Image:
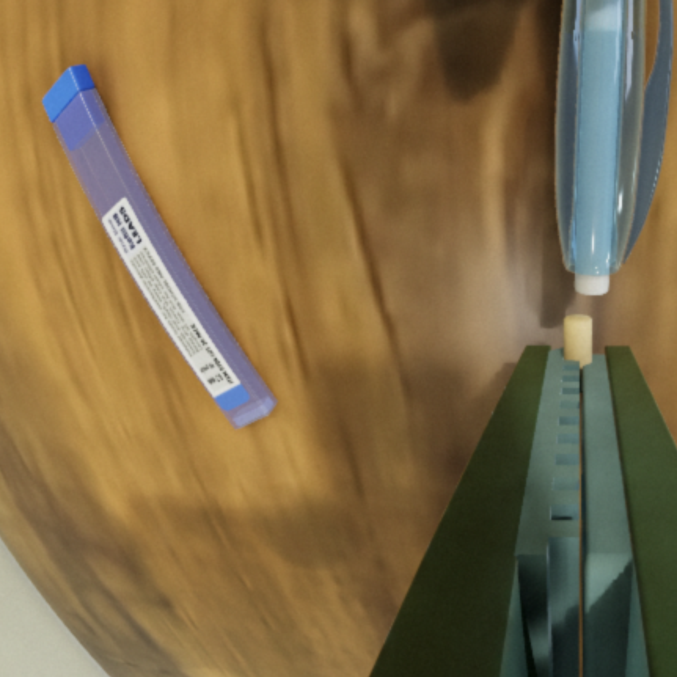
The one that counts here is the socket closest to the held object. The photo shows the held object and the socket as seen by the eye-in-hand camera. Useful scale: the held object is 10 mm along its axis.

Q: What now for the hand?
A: Tilt the held object's back end 6 deg further from the camera, pivoting on its leading end. Shift the held object 1.6 mm to the right and 2.2 mm further from the camera. Then slide it straight in.

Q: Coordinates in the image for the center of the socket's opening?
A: [591, 290]

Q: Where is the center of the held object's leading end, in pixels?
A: [577, 317]

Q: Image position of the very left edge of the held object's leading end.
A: [563, 317]

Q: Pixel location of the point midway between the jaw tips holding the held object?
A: [577, 429]

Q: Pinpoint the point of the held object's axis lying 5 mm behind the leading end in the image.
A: [577, 355]

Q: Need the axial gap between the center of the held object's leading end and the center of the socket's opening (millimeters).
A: 2.9

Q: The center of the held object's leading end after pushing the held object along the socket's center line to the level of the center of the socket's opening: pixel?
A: [578, 295]

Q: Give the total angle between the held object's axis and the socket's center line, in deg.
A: 6
